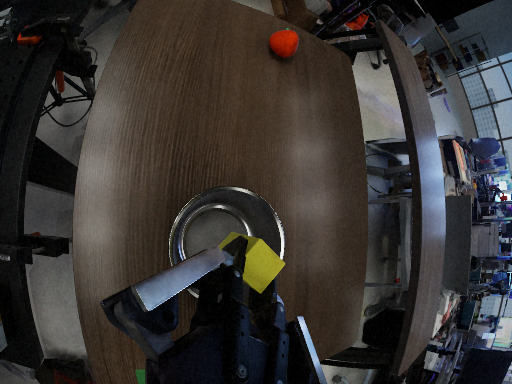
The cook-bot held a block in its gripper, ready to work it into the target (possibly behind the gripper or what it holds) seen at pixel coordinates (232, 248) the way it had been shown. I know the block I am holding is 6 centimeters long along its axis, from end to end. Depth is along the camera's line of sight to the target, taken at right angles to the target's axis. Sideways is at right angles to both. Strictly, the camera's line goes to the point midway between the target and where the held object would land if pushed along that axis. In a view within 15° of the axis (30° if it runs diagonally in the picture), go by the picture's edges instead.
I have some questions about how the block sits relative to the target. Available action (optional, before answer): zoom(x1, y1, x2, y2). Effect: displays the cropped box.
zoom(120, 140, 350, 370)
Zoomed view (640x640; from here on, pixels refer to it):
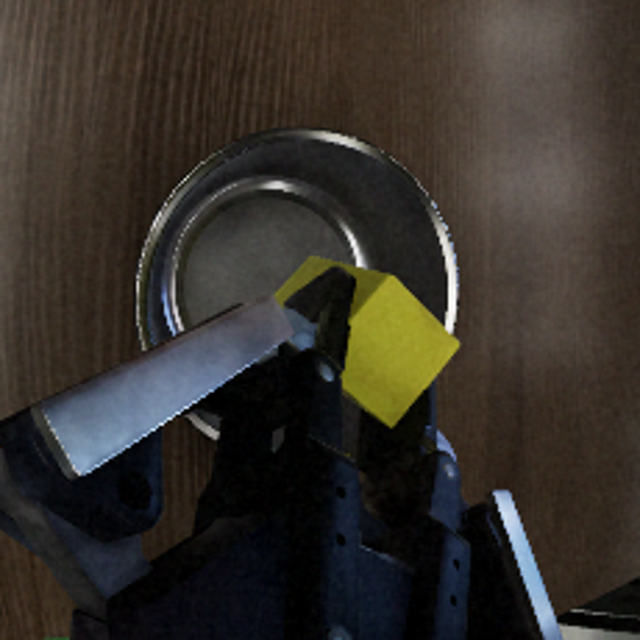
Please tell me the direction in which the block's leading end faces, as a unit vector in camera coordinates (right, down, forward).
[-0.44, 0.09, 0.89]
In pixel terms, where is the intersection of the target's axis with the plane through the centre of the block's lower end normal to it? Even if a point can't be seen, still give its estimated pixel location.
(314, 301)
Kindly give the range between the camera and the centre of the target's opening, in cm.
21.2 cm
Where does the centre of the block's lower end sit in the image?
(312, 314)
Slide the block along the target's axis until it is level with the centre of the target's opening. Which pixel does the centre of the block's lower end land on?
(310, 313)
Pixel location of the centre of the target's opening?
(313, 300)
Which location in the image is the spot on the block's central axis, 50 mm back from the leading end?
(377, 345)
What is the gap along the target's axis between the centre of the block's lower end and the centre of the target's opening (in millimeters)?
1.8 mm
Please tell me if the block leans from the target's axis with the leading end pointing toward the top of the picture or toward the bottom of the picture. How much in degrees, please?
up, 1°
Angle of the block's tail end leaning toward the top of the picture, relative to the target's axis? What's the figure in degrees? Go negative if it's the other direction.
-1
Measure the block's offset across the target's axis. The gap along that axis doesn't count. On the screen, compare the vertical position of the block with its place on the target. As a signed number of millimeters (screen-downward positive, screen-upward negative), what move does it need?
-4.4 mm
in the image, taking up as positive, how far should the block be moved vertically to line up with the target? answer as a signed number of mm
+4.4 mm
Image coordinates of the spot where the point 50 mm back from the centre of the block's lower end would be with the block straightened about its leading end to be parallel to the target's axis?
(379, 342)
